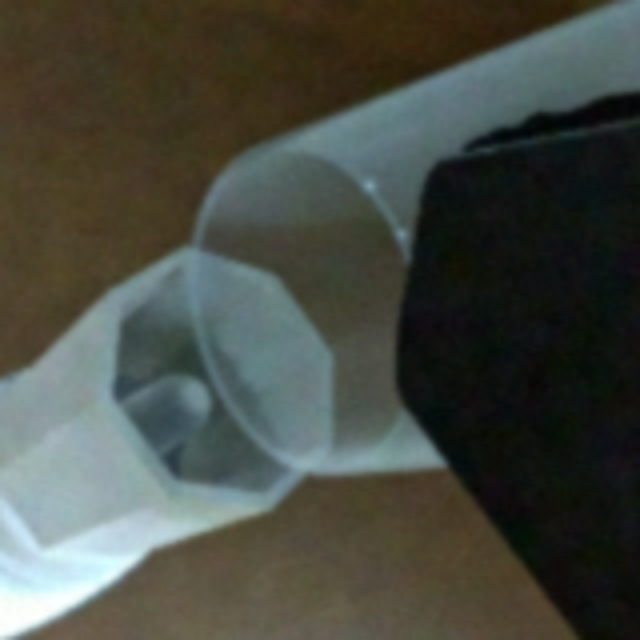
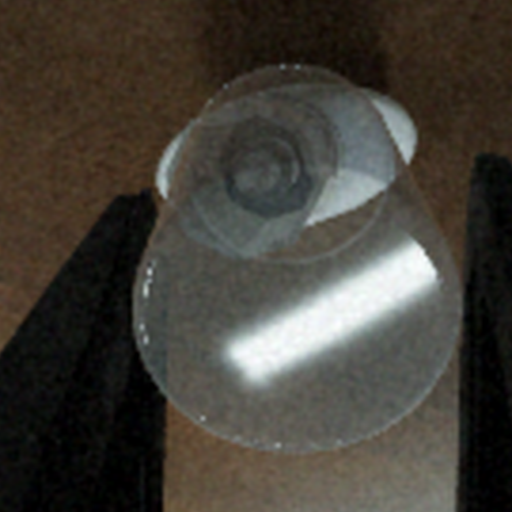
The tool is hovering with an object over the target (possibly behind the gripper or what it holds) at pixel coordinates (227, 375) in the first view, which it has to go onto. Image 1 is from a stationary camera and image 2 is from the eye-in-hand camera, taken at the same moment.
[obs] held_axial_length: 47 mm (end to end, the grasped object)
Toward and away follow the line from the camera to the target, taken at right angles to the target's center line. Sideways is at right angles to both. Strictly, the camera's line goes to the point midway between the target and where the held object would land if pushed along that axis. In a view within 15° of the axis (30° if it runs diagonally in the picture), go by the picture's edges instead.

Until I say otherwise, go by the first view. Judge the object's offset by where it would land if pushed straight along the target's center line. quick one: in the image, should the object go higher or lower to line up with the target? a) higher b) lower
b
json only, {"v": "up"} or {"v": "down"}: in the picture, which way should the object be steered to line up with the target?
{"v": "down"}
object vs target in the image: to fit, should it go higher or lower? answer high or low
low
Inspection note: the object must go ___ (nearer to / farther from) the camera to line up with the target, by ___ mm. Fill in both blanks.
Nearer to, 9 mm
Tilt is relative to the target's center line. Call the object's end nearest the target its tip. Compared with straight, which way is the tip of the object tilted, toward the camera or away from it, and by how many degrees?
Toward the camera, 4°
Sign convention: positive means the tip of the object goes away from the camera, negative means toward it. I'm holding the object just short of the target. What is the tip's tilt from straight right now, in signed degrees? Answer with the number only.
-4
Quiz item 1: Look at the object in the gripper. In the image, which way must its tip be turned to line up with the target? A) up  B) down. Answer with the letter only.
B
